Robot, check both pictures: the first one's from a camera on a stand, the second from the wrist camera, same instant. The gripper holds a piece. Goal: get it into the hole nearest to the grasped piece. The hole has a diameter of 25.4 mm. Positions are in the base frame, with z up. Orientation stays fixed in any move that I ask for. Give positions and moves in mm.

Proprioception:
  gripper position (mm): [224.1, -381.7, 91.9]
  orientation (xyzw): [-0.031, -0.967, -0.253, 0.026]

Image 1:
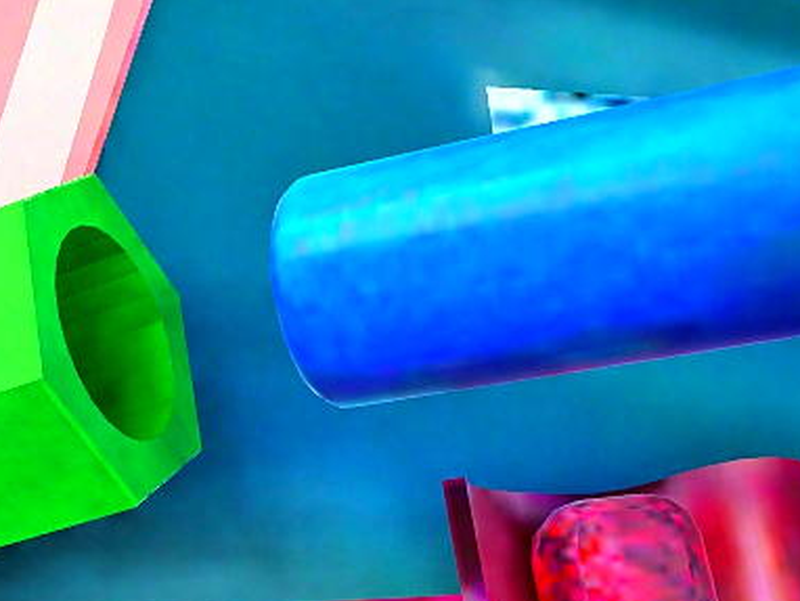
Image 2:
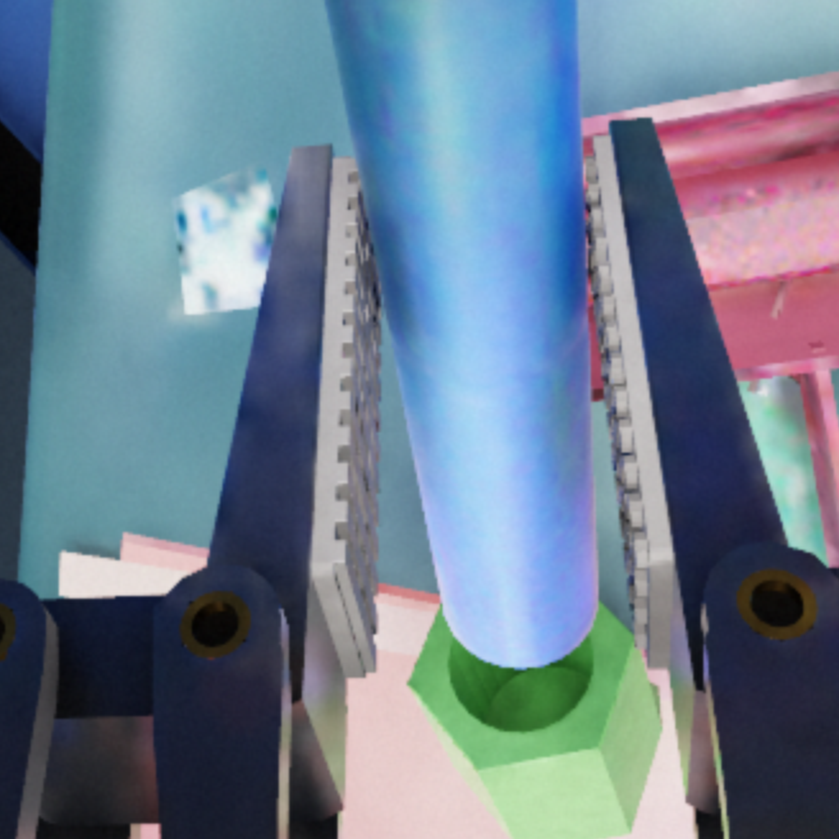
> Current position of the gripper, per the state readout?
[224.1, -381.7, 91.9]
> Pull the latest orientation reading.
[-0.031, -0.967, -0.253, 0.026]
